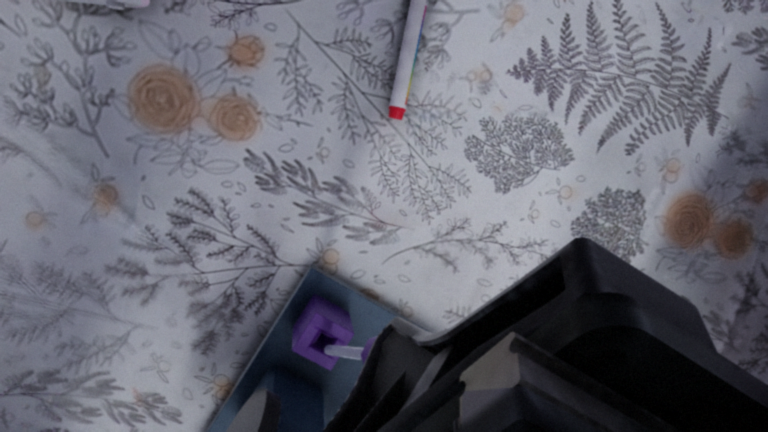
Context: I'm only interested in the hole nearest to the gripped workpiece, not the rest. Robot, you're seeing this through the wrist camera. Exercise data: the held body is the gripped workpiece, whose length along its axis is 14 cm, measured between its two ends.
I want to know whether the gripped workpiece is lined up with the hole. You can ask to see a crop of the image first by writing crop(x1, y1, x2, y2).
crop(280, 310, 380, 410)
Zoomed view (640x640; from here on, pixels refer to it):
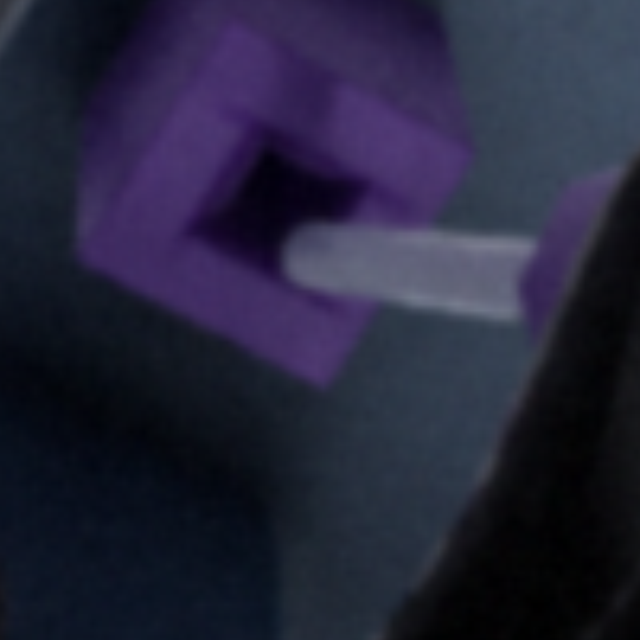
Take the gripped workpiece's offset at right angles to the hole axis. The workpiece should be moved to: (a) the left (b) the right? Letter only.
a
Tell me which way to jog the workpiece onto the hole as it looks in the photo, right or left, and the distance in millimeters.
Left, 2.0 millimeters
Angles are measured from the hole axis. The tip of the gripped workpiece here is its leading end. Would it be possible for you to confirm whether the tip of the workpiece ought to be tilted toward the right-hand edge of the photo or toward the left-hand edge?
It ought to be tilted toward the right-hand edge.
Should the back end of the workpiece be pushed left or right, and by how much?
Left, 14°
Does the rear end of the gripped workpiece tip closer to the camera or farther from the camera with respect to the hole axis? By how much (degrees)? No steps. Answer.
21° closer
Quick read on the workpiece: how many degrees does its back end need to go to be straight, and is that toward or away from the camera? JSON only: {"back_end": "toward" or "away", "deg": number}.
{"back_end": "away", "deg": 21}
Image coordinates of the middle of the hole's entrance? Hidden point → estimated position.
(277, 206)
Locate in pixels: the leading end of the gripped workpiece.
(306, 254)
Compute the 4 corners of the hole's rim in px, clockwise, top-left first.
(256, 124), (365, 182), (298, 287), (189, 229)
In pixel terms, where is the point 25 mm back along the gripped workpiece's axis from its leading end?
(385, 264)
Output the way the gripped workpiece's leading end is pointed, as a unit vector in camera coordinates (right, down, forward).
[-0.35, 0.21, 0.91]
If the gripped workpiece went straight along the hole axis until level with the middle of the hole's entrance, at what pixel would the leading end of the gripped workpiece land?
(300, 196)
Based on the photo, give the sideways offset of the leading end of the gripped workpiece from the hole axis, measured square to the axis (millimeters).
2.1
